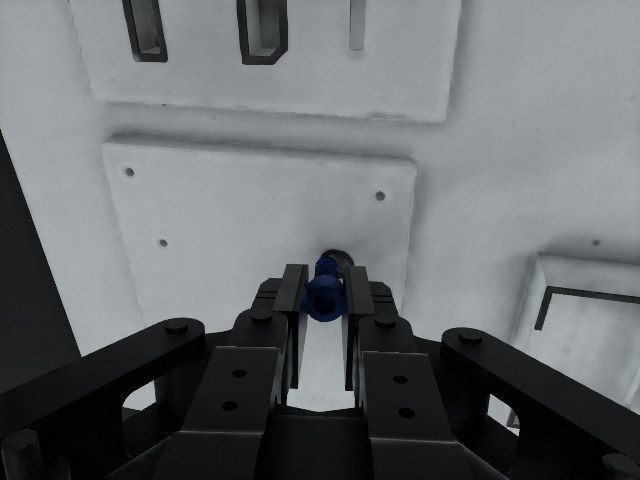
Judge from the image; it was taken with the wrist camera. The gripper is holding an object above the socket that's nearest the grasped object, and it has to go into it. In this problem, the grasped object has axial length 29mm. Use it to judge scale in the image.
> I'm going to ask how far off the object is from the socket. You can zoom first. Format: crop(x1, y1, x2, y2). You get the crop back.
crop(250, 240, 370, 360)
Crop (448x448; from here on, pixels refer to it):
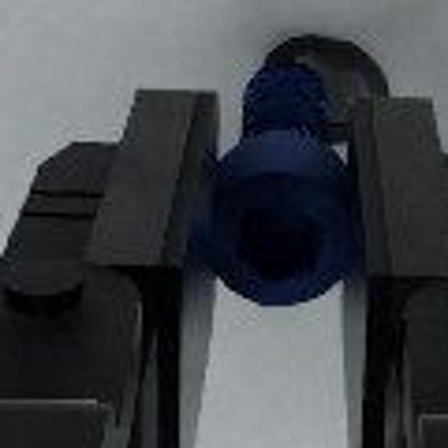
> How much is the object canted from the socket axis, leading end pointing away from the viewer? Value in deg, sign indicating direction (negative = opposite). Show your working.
If it were straight, the object would be seen about 37° from end-on
It's seen about 25° from end-on
Its rear end leans 37 - 25 = 12° toward the viewer, so its leading end points away from the viewer
So: 12
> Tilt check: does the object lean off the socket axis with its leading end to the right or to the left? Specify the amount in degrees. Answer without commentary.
Left, 8°
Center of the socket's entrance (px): (324, 91)
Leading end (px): (286, 97)
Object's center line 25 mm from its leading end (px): (279, 221)
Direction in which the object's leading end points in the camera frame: [0.03, -0.37, 0.93]
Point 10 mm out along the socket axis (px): (303, 151)
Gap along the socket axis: 1.9 mm
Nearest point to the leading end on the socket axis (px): (321, 102)
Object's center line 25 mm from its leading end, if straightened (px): (224, 261)
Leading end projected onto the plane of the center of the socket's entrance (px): (290, 86)
